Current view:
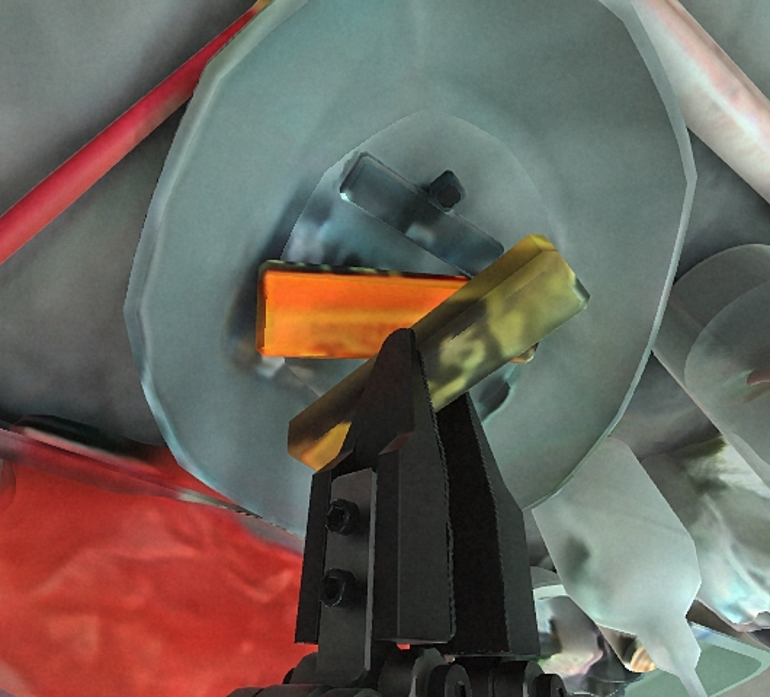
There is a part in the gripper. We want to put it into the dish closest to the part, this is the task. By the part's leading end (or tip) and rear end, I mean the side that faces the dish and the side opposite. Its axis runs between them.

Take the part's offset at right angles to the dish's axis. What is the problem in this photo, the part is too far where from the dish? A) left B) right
A
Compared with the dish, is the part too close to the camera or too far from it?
Too close
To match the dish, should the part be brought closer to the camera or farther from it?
Farther
